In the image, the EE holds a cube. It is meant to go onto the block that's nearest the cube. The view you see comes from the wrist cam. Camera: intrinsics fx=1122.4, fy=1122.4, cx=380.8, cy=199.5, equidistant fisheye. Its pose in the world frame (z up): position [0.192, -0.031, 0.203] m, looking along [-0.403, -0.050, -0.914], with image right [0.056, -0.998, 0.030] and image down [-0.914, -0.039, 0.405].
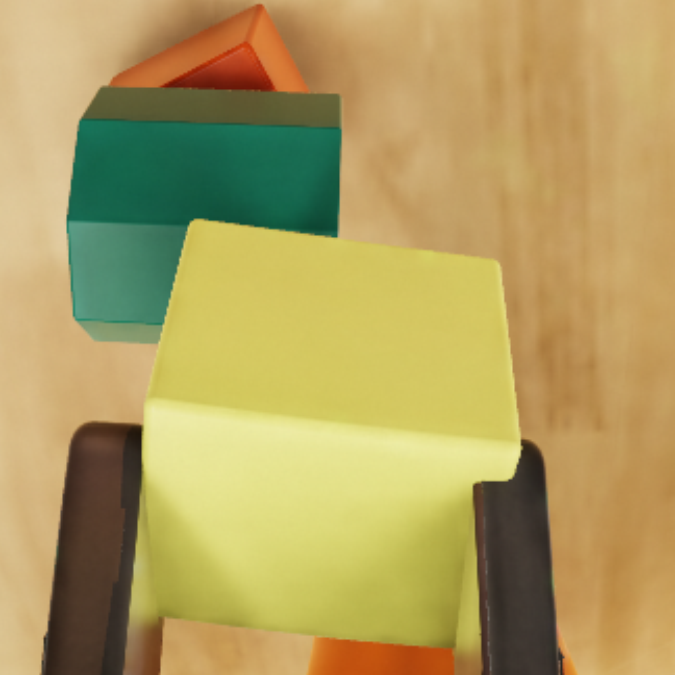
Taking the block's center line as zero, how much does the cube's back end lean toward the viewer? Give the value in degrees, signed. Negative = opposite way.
-2

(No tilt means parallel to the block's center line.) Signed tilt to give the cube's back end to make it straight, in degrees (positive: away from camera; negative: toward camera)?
-2°

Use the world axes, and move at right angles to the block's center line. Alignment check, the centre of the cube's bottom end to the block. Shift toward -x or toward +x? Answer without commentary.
-x

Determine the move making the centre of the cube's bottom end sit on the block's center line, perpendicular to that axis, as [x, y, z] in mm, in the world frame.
[-6.4, 17.8, 0.0]

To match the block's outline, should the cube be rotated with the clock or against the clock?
against

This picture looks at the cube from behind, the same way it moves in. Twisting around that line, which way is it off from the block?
Clockwise.

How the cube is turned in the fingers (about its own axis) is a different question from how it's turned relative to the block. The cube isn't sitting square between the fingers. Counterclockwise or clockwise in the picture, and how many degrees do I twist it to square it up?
Counterclockwise, 7°

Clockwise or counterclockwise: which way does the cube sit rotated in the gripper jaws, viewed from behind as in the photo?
Clockwise

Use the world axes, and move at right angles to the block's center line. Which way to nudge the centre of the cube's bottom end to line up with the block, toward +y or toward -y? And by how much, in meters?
+y, 0.0178 m

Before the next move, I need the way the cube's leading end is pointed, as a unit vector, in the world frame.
[0.03, -0.01, -1.00]

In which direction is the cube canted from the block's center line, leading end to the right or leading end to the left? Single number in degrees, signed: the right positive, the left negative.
0

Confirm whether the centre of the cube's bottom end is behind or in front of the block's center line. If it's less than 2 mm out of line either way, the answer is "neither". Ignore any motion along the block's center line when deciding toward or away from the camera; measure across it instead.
In front

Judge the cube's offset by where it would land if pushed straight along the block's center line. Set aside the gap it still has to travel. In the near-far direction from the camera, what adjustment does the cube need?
Move it farther from the camera.

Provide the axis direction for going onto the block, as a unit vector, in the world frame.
[0.00, 0.00, -1.00]
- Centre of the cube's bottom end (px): (327, 350)
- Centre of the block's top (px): (201, 278)
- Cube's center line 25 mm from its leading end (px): (321, 493)
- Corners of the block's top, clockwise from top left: (65, 216), (340, 230), (334, 337), (72, 323)
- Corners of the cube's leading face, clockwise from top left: (190, 213), (500, 256), (448, 468), (172, 433)
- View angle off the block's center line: 29 deg
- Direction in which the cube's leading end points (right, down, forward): [-0.02, -0.43, 0.90]
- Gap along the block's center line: 0.0283 m
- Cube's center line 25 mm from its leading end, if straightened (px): (325, 487)
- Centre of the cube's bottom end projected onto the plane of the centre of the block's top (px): (330, 242)
